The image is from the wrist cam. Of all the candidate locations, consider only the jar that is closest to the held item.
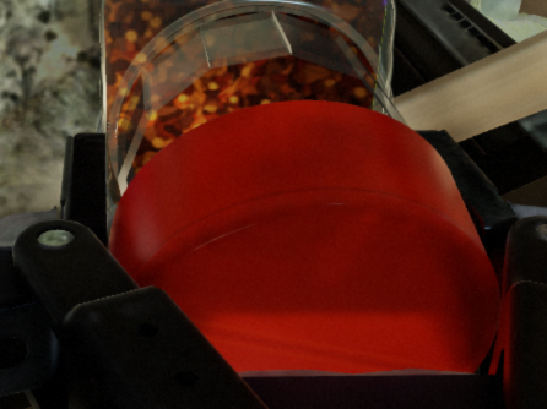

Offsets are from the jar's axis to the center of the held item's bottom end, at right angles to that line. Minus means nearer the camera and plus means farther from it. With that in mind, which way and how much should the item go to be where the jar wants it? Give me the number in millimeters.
-5.6 mm

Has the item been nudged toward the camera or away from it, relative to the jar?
Away from it

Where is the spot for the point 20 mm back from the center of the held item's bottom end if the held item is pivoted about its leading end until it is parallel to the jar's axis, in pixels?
(303, 316)

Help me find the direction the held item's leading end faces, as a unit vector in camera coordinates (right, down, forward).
[-0.01, -0.65, 0.76]

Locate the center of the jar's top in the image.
(266, 188)

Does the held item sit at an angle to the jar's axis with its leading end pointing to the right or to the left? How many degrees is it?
right, 4°

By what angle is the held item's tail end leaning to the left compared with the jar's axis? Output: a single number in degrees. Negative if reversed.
4

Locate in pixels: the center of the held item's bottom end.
(281, 242)

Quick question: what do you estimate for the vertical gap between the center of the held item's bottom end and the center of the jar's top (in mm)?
8.7 mm

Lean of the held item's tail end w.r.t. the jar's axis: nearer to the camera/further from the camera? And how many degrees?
further, 11°

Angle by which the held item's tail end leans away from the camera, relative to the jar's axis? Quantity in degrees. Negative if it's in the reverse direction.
11

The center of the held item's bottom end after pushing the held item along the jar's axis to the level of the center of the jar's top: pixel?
(273, 215)

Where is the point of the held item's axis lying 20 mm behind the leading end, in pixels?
(300, 337)
